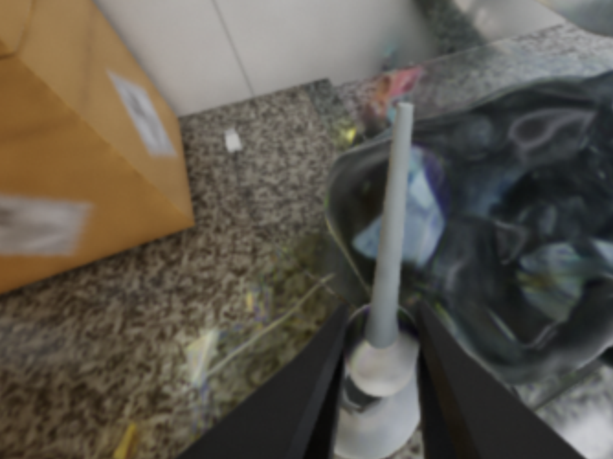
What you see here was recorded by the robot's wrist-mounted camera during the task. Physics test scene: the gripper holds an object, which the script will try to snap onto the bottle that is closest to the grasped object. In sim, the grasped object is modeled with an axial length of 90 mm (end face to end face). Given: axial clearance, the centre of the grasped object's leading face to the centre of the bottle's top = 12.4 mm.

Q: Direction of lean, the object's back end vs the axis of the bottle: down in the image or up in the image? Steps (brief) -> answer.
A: Leading end at [381, 357]
50 mm back along its center line: [381, 287]
If it were straight, that would be at [379, 329]
The difference has a component of 42.2 px up in the image
At about 4.26 px/mm, that's 42.2 / 4.26 = 9.9 mm
Its back end leans asin(9.9 / 50) = 11° that way, so its leading end points down in the image
So: up
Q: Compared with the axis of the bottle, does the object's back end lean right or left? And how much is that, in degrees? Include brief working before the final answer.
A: Leading end at [381, 357]
50 mm back along its center line: [381, 287]
If it were straight, that would be at [379, 329]
The difference has a component of 1.6 px right
At about 4.18 px/mm, that's 1.6 / 4.18 = 0.4 mm
Its back end leans asin(0.4 / 50) = 0° that way
So: 0°
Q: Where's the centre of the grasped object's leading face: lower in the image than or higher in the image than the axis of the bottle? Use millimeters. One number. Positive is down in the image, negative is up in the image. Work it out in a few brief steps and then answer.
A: Leading end at [381, 357], bottle at [361, 382]
Gap along the axis ≈ 12.4 mm
Pushed straight on, it lands at [381, 361]
Its miss has a component of 21.1 px up in the image
Scale that way ≈ 2.88 px/mm
Offset = 21.1 / 2.88 = 7.3 mm
So: -7.3
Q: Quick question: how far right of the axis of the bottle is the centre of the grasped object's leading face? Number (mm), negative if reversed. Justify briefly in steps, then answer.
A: Leading end at [381, 357], bottle at [361, 382]
Gap along the axis ≈ 12.4 mm
Pushed straight on, it lands at [381, 361]
Its miss has a component of 19.7 px right
Scale that way ≈ 2.54 px/mm
Offset = 19.7 / 2.54 = 7.8 mm
So: 7.8
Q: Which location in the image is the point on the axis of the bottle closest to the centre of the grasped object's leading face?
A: [358, 380]
